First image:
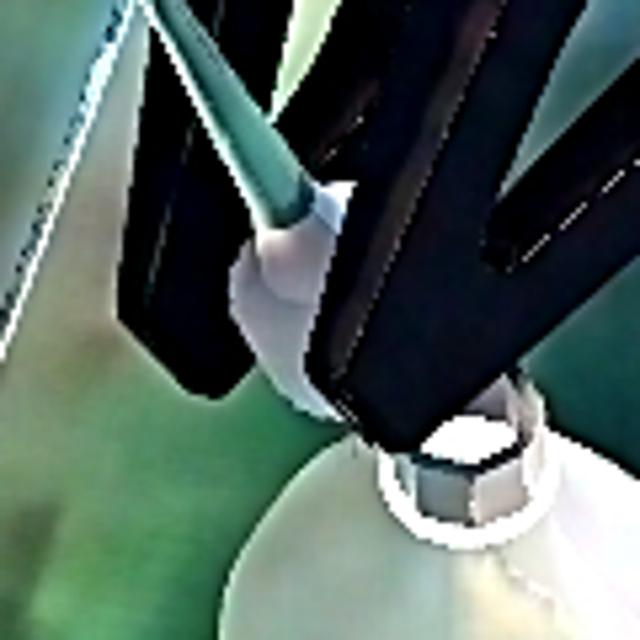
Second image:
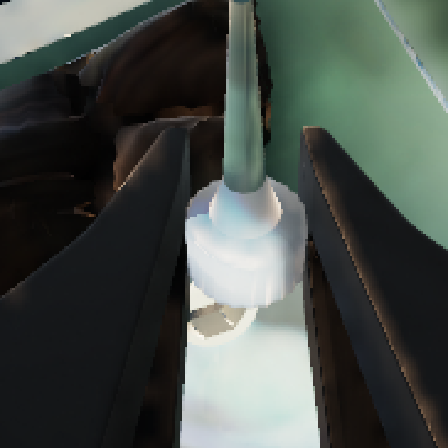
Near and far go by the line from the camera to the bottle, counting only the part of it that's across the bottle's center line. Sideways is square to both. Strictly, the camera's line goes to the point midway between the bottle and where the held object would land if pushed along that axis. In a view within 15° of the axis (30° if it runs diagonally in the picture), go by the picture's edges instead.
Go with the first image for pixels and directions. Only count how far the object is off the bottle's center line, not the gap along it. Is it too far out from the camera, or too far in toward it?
Too far out from the camera, 5.1 mm.
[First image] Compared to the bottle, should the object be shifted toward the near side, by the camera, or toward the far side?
Toward the near side, 5.1 mm.
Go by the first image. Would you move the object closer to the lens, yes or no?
Yes
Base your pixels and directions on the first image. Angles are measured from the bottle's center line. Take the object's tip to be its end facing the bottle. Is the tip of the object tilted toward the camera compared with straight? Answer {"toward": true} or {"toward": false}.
{"toward": true}
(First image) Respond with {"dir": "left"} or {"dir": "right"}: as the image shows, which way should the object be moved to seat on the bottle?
{"dir": "right"}
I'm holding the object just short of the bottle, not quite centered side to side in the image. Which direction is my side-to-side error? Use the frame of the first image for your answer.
Leftward.
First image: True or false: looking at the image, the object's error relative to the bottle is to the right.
False
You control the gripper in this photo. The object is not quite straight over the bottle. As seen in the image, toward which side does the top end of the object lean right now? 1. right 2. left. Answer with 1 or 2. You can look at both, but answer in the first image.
2
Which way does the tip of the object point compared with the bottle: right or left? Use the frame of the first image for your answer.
Right
